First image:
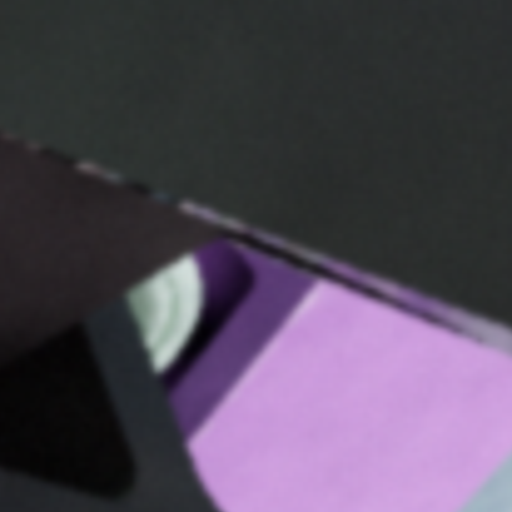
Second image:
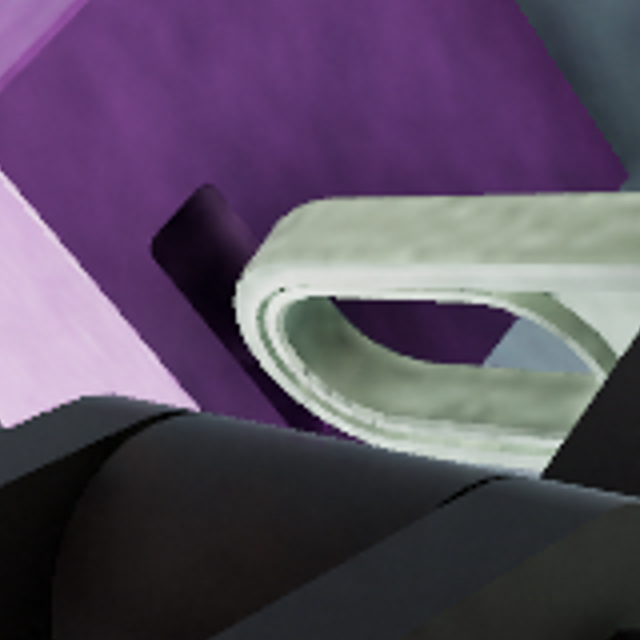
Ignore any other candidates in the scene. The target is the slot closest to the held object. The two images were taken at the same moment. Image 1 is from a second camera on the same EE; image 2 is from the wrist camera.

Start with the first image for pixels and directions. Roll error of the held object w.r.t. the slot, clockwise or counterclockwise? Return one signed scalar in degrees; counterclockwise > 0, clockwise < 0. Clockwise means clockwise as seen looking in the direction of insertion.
0.8

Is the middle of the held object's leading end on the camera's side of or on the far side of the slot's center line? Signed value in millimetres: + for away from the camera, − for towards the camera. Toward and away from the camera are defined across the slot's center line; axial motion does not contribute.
0

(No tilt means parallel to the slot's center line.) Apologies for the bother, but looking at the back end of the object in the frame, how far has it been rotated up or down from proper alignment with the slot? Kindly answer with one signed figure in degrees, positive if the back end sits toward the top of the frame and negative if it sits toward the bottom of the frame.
+12.0°

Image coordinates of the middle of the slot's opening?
(168, 340)

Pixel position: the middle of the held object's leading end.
(160, 337)

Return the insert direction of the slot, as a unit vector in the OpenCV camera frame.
[0.77, 0.19, 0.61]

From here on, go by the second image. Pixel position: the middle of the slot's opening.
(260, 317)

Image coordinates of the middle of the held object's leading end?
(272, 324)

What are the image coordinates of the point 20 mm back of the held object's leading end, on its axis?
(493, 336)

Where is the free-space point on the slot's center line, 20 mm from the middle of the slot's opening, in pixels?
(434, 329)

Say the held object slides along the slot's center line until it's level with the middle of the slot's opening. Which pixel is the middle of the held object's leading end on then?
(261, 323)

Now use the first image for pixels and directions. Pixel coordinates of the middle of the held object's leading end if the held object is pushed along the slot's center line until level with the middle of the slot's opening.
(172, 339)

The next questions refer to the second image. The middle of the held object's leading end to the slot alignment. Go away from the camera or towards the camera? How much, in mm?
0 mm
